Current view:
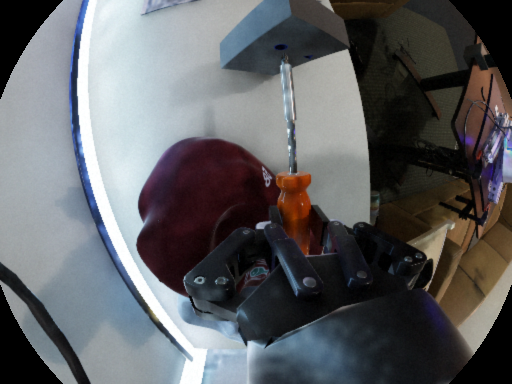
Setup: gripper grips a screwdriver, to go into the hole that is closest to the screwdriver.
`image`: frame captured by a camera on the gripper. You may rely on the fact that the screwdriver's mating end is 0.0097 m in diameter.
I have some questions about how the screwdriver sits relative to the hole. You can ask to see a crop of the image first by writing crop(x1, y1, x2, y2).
crop(230, 10, 330, 110)
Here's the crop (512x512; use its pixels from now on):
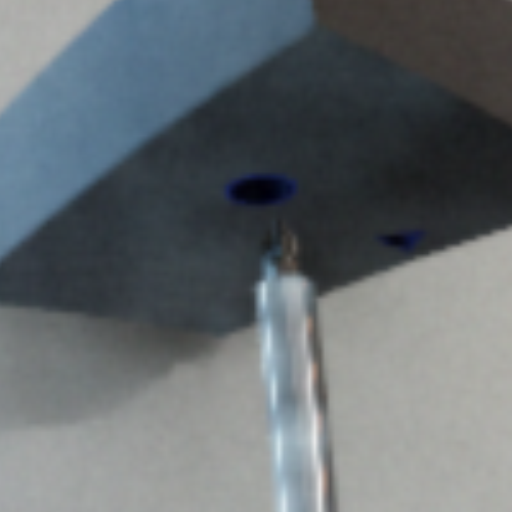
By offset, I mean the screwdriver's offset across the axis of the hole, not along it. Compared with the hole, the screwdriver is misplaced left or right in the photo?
Right
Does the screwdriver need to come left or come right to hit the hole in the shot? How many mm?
Left, 2 mm
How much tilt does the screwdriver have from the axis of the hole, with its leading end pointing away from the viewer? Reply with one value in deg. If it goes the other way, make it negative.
0
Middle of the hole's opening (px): (261, 190)
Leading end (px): (276, 220)
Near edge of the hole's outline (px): (259, 176)
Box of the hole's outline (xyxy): [230, 176, 292, 203]
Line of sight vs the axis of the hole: 62°
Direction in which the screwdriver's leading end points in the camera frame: [-0.08, -0.96, -0.28]
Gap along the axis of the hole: 7 mm
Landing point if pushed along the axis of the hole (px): (272, 184)
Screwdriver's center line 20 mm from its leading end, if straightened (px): (288, 327)
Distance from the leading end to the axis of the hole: 3 mm
